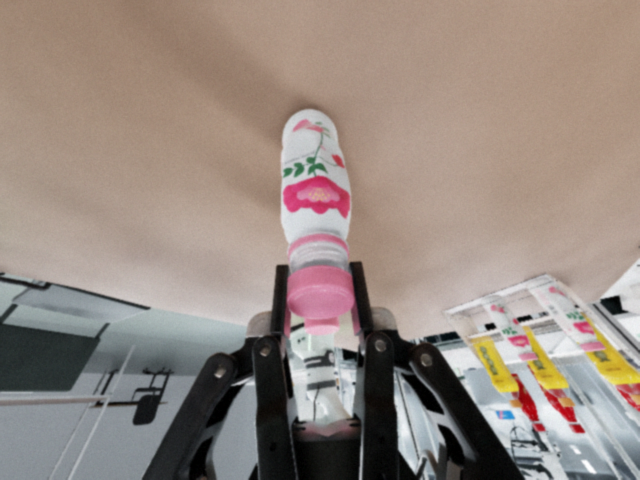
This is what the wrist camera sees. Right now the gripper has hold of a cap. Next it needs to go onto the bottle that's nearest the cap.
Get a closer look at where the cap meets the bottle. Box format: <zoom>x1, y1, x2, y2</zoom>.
<zoom>280, 200, 400, 320</zoom>
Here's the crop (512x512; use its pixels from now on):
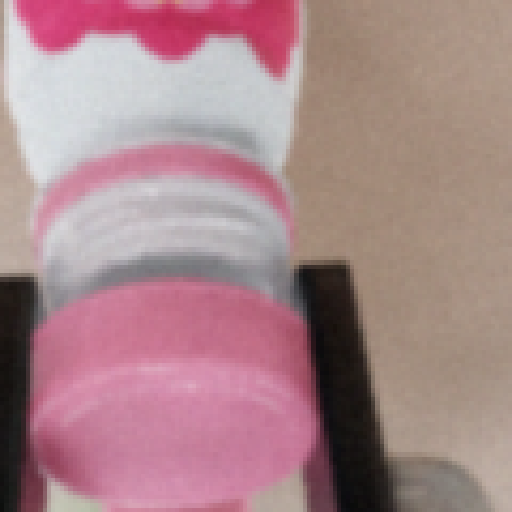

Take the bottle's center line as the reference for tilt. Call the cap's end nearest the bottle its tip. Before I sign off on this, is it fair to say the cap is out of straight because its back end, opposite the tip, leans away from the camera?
No

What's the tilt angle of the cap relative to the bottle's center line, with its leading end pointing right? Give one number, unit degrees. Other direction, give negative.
1
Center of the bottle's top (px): (169, 314)
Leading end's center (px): (170, 368)
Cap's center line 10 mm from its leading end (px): (173, 434)
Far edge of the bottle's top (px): (173, 367)
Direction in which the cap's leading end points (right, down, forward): [-0.04, -0.70, 0.71]
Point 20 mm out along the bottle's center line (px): (179, 447)
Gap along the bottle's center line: 9 mm
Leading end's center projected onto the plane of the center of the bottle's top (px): (166, 312)
